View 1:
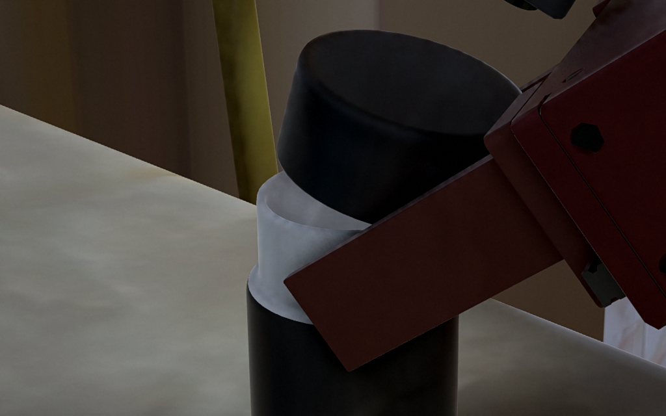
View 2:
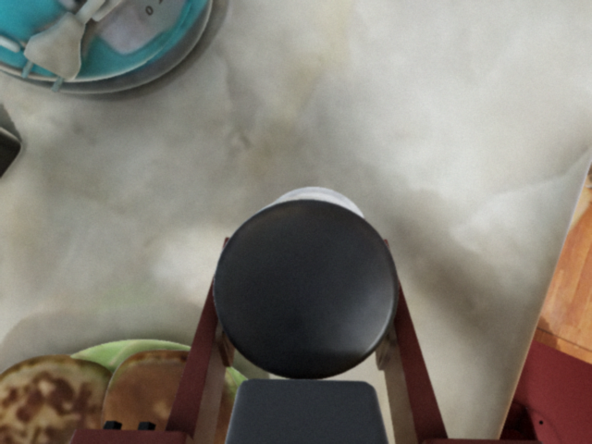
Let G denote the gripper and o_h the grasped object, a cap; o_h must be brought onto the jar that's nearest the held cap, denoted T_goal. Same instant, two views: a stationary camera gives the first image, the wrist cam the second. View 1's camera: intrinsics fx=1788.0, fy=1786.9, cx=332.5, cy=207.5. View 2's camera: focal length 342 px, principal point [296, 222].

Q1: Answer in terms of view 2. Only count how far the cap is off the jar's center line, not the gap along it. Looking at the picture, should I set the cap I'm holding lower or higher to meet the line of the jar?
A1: higher
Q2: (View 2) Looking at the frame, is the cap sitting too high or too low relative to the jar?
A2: Too low
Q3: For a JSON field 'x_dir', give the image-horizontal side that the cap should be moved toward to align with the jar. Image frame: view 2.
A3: right
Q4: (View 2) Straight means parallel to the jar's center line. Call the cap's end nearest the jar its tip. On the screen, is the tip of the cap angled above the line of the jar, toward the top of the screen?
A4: Yes
